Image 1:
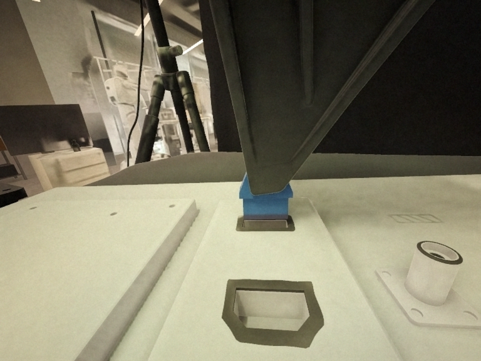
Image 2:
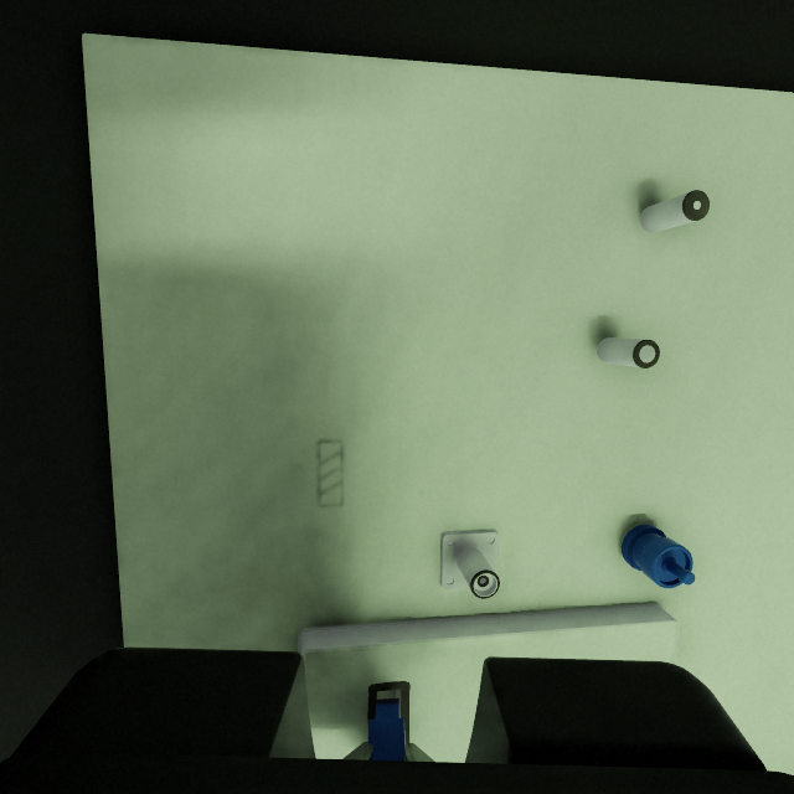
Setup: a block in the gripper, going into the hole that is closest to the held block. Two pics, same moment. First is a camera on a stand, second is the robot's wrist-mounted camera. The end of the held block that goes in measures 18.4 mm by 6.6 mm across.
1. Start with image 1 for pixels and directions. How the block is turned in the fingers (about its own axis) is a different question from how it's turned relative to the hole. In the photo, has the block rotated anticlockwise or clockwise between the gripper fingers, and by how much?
It has rotated 5° anticlockwise between the fingers.
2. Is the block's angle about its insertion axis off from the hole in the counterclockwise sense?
Yes.
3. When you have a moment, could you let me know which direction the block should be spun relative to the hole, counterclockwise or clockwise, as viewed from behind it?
Clockwise
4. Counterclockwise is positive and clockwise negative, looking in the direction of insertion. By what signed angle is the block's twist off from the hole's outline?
+4°
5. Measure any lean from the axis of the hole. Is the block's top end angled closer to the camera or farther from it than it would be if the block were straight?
It's angled farther from the camera.
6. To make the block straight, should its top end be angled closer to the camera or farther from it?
It should be angled closer to the camera.
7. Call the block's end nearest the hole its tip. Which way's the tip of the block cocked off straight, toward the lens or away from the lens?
Toward
